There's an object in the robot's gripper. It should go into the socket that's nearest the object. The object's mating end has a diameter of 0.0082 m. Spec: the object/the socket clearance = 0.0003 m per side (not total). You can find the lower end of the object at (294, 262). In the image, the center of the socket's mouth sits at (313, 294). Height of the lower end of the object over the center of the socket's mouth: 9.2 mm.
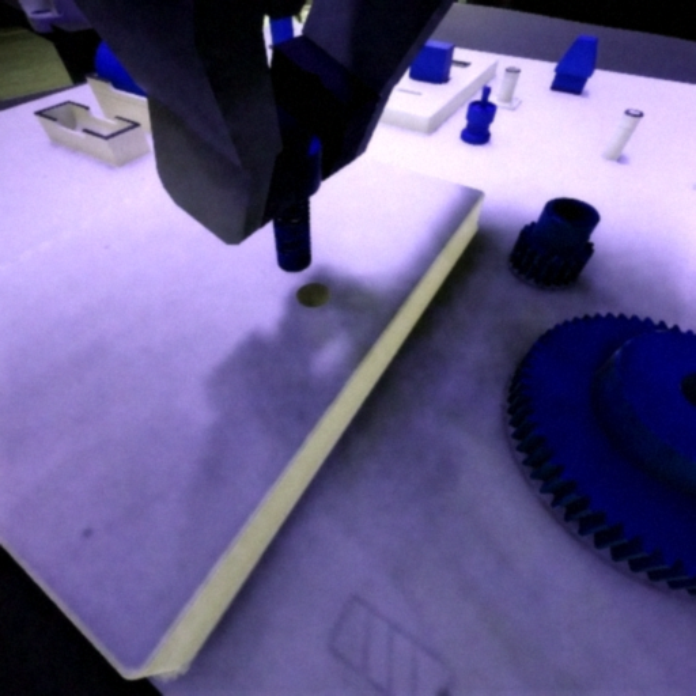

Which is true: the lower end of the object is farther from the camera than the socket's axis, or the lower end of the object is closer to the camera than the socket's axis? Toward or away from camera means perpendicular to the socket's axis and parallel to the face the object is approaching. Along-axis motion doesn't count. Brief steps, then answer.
Leading end at (294, 262), socket at (313, 294)
Gap along the axis ≈ 9.2 mm
Pushed straight in, it lands at (298, 289)
Its miss has a component of 6.2 px farther from the camera
Scale that way ≈ 2.61 px/mm
Offset = 6.2 / 2.61 = 2.4 mm
Final answer: Farther
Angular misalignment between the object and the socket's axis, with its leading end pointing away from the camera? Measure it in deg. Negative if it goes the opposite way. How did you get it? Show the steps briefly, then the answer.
If it were straight, the object would be seen about 52° from end-on
It's seen about 50° from end-on
Its top leans 52 - 50 = 2° closer to the camera, so its leading end points farther from the camera
Final answer: +2
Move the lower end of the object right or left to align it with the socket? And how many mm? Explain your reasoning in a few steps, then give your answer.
Leading end at (294, 262), socket at (313, 294)
Gap along the axis ≈ 9.2 mm
Pushed straight in, it lands at (298, 289)
Its miss has a component of 14.2 px left
Scale that way ≈ 3.78 px/mm
Offset = 14.2 / 3.78 = 3.8 mm
Final answer: Right, 3.8 mm
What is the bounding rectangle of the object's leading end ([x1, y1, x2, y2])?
[277, 251, 311, 273]
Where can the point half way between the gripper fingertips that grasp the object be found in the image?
(273, 181)
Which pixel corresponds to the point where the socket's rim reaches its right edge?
(330, 292)
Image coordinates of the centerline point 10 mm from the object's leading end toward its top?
(292, 227)
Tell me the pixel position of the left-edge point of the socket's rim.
(296, 296)
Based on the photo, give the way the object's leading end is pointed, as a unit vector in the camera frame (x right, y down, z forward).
[-0.06, 0.59, 0.81]
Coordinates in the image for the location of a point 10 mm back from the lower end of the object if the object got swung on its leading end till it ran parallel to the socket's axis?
(289, 226)
